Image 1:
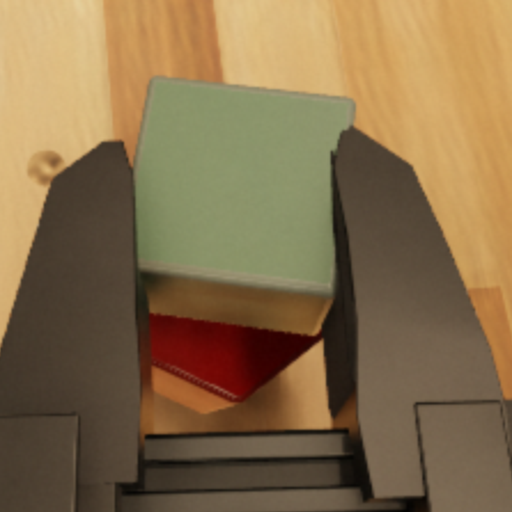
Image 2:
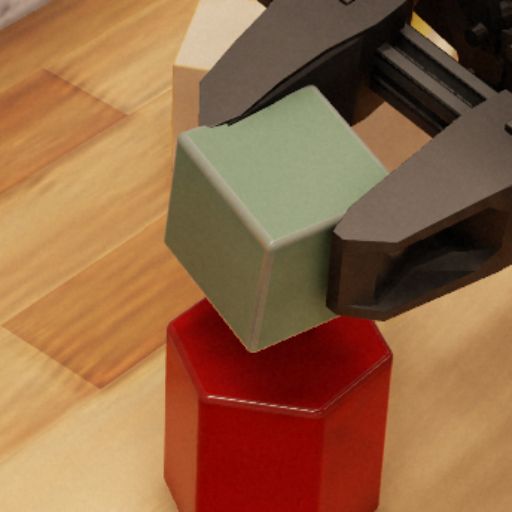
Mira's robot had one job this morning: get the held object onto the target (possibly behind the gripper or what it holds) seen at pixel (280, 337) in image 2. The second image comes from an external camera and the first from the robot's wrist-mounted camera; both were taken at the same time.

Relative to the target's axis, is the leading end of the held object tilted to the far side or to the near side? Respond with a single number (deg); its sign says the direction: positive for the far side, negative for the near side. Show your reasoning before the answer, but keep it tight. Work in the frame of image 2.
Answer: If it were straight, the held object would be seen about 50° from end-on
It's seen about 42° from end-on
Its upper end leans 50 - 42 = 8° to the near side, so its leading end points to the far side
Final answer: 8
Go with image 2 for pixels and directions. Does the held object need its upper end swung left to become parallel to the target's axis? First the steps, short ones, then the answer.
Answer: Leading end at [272, 271]
20 mm back along its center line: [287, 195]
If it were straight, that would be at [276, 183]
The difference has a component of 12.1 px right
At about 5.77 px/mm, that's 12.1 / 5.77 = 2.1 mm
Its upper end leans asin(2.1 / 20) = 6° that way, so its leading end points left
Final answer: yes
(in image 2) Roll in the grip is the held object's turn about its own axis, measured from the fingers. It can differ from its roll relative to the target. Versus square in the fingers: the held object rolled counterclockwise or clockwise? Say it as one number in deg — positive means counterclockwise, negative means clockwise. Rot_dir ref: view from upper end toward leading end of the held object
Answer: -10
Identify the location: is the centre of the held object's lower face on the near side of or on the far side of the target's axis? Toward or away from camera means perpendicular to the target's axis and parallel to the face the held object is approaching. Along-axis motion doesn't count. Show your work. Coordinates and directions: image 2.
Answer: Image 2: leading end at [272, 271], target at [280, 337]
Image 1: leading end at [237, 238], target at [223, 282]
Let g be the gap along the axis, d the offset away from image 2's camera, and s the offset to the right in image 2
s ≈ -2.1 mm
In image 2 it looks 11.8 mm out along the axis: 0.75 g + 0.66 d = 11.8
In image 1 it looks -2.4 mm across the axis (right is positive): 0.99 d - 0.15 s = -2.4
Solving: g = 18.1 mm, d = -2.7 mm
Final answer: near side
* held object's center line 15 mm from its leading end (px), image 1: [236, 208]
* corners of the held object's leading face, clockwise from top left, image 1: [163, 147], [336, 168], [318, 338], [133, 312]
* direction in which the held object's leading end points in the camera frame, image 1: [0.04, 0.38, 0.92]
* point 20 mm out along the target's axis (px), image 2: [284, 254]
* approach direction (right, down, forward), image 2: [-0.04, 0.76, 0.65]
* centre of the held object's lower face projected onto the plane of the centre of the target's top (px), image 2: [268, 347]
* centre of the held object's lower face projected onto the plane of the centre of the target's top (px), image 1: [220, 263]
